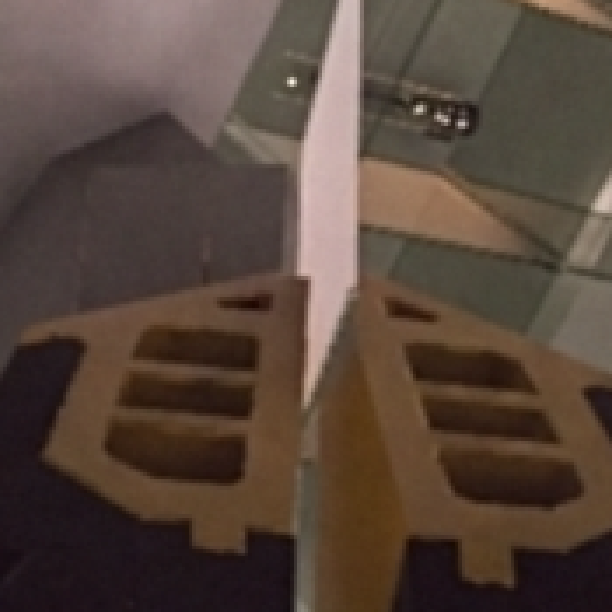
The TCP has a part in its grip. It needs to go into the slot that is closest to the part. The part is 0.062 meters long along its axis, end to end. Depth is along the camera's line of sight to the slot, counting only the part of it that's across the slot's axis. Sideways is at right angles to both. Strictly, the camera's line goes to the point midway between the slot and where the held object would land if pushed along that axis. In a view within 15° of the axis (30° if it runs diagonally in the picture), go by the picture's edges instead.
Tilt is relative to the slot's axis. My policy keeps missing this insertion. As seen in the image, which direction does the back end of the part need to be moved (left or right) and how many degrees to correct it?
Left, 10 degrees

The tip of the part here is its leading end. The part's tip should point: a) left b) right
b

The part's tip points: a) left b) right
a

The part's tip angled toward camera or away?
away

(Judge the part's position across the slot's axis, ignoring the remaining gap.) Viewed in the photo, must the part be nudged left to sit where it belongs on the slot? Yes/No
Yes

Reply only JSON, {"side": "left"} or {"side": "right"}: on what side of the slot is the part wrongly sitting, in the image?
{"side": "right"}

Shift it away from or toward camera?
Away
